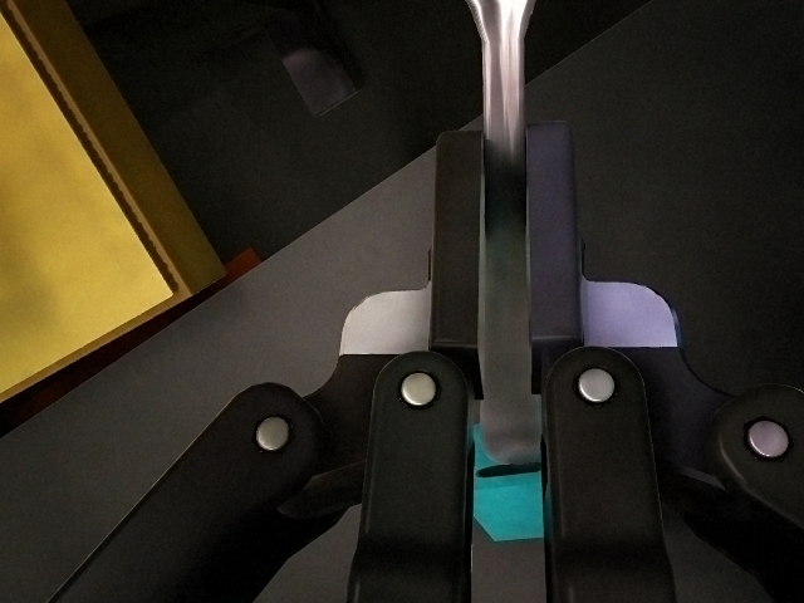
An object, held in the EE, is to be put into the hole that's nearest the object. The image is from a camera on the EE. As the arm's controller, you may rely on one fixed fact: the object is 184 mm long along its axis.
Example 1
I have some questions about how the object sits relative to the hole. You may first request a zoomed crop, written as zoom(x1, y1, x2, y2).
zoom(370, 320, 580, 530)
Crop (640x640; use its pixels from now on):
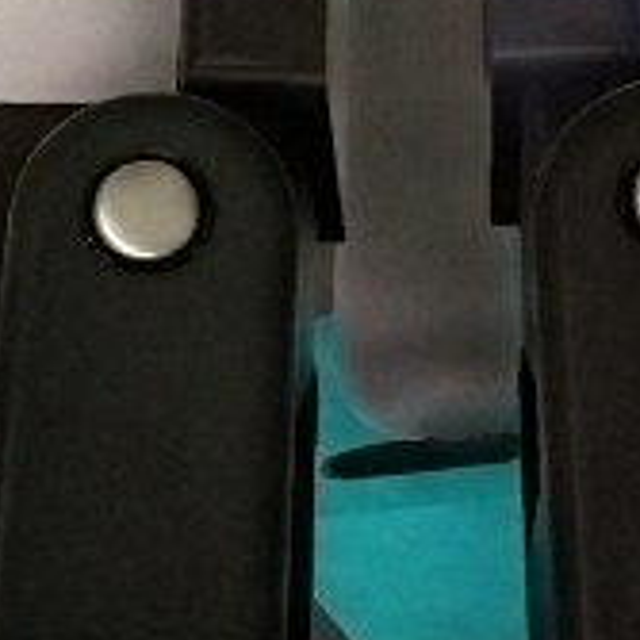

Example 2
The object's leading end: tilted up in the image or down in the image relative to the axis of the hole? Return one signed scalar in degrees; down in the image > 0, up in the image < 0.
3

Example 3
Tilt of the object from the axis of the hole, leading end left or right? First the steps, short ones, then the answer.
Leading end at (434, 433)
50 mm back along its center line: (413, 41)
If it were straight, that would be at (219, 107)
The difference has a component of 192.9 px right
At about 14.74 px/mm, that's 192.9 / 14.74 = 13.1 mm
Its tail end leans asin(13.1 / 50) = 15° that way, so its leading end points left
Final answer: Left

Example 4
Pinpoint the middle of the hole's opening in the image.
(423, 454)

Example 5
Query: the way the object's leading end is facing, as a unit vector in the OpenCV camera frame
[0.13, 0.67, 0.73]

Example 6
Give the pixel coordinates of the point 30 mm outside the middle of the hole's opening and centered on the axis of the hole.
(306, 280)

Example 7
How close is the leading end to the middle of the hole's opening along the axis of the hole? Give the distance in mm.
3.2 mm

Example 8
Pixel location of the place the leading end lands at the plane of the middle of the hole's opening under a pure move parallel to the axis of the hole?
(445, 450)
